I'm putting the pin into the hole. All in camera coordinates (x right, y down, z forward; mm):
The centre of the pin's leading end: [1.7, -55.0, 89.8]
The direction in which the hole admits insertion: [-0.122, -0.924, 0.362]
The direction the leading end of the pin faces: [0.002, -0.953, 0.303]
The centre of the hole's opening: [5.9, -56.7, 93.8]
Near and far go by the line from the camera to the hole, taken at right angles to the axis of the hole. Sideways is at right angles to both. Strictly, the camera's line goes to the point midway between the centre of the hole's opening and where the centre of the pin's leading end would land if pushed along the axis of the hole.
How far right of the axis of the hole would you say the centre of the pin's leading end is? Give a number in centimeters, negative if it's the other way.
-0.38

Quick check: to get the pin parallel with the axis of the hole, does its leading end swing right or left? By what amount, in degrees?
8 deg left

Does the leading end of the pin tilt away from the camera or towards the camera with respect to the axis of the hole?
towards

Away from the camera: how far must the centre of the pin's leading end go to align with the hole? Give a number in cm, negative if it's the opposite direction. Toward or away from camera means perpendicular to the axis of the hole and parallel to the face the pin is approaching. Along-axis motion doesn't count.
0.40
